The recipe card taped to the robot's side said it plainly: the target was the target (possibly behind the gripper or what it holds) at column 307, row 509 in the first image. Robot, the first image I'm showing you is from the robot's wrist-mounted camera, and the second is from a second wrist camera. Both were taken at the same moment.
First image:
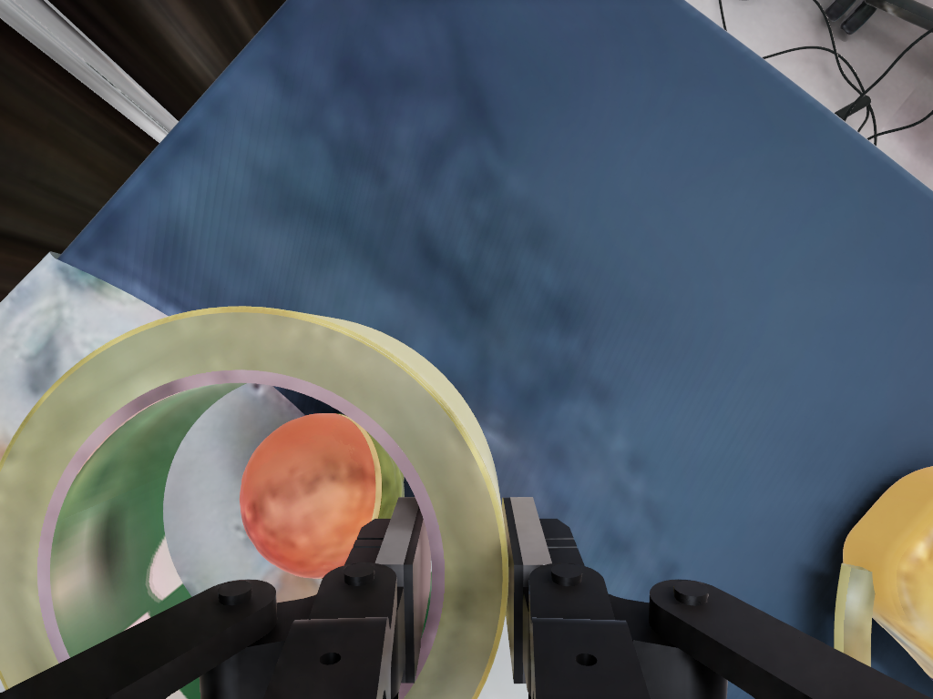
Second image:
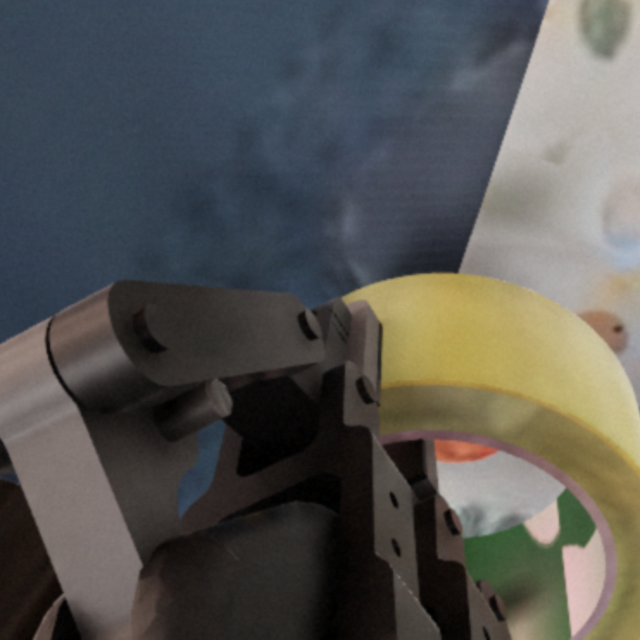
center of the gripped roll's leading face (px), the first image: [303, 512]
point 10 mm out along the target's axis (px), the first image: [299, 517]
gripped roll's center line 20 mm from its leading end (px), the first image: [281, 534]
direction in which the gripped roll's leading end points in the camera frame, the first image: [0.02, -0.01, 1.00]
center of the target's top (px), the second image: [448, 429]
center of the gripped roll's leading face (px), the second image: [447, 439]
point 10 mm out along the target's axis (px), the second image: [444, 451]
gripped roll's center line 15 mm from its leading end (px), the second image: [444, 475]
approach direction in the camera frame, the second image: [0.15, -0.46, 0.88]
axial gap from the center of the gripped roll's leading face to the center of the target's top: 4 mm
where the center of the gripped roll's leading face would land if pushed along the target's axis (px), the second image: [448, 429]
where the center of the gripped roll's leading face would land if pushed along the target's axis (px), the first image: [306, 509]
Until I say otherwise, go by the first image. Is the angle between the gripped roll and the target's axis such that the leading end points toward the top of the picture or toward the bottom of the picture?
up
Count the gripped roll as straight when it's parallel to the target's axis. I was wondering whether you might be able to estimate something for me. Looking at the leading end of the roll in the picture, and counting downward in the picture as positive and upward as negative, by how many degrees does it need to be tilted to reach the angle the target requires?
+3°
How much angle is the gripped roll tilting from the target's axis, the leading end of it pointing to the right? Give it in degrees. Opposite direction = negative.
3
